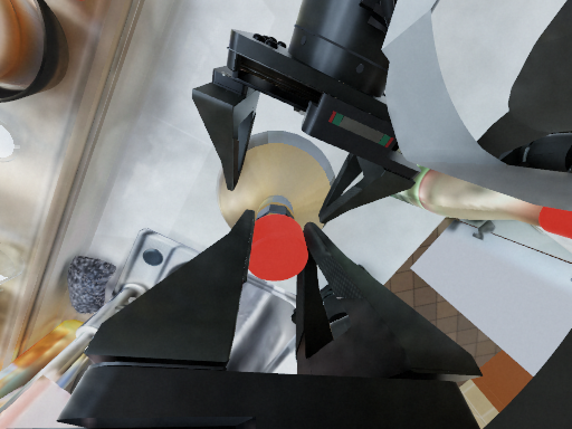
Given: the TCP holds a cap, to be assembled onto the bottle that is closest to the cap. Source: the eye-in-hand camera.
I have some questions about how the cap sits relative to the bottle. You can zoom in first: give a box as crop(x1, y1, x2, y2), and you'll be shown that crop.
crop(200, 160, 320, 280)
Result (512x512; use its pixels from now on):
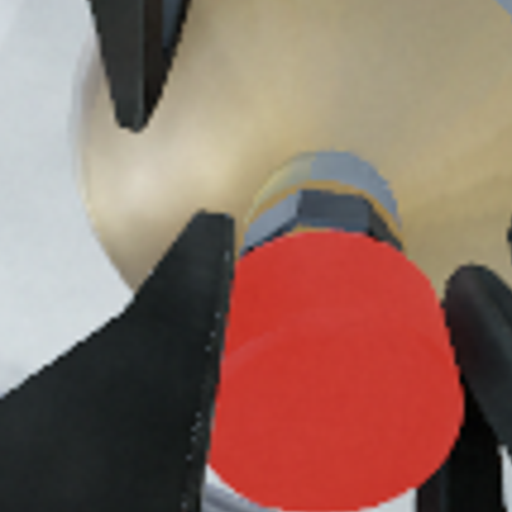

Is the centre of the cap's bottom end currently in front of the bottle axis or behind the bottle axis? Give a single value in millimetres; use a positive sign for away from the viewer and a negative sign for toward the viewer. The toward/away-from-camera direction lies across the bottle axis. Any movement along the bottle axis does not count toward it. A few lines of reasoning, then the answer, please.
Leading end at [323, 324], bottle at [320, 301]
Gap along the axis ≈ 7.7 mm
Pushed straight on, it lands at [324, 302]
Its miss has a component of 1.0 px away from the viewer
Scale that way ≈ 6.39 px/mm
Offset = 1.0 / 6.39 = 0.2 mm
Answer: 0.2

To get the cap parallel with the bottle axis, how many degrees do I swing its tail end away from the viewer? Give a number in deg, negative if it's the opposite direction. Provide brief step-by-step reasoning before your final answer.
If it were straight, the cap would be seen about 24° from end-on
It's seen about 38° from end-on
Its tail end leans 38 - 24 = 14° away from the viewer, so its leading end points toward the viewer
Answer: -14
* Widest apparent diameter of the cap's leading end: 232 px
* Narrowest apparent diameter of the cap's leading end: 183 px
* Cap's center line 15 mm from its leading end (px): [327, 399]
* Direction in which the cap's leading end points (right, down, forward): [-0.08, -0.52, 0.85]
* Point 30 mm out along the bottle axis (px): [314, 404]
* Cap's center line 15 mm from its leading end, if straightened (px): [320, 375]
